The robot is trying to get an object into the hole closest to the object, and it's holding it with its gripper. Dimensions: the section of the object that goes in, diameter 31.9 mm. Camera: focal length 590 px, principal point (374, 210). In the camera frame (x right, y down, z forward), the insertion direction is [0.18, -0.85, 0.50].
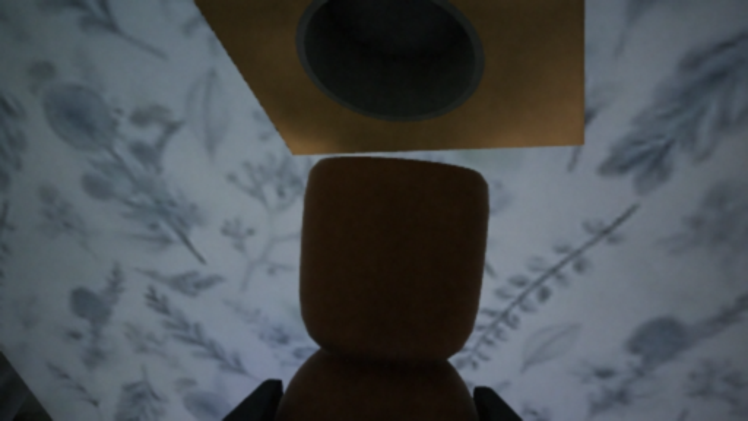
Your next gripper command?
Swing the object's tail end 7.0 deg left and 27.6 deg toward the camera, pivoting on its leading end. Shift the object 6.0 mm left and 1.0 mm toward the camera. Then push it straight in.
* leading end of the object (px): (399, 168)
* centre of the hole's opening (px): (388, 60)
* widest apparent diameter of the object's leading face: 175 px
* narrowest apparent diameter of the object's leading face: 21 px
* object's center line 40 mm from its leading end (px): (380, 399)
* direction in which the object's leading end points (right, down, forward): [0.08, -1.00, 0.04]
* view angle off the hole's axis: 45.7 deg
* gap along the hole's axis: 23.6 mm
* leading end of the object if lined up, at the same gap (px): (366, 158)
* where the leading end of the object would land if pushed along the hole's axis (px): (418, 70)
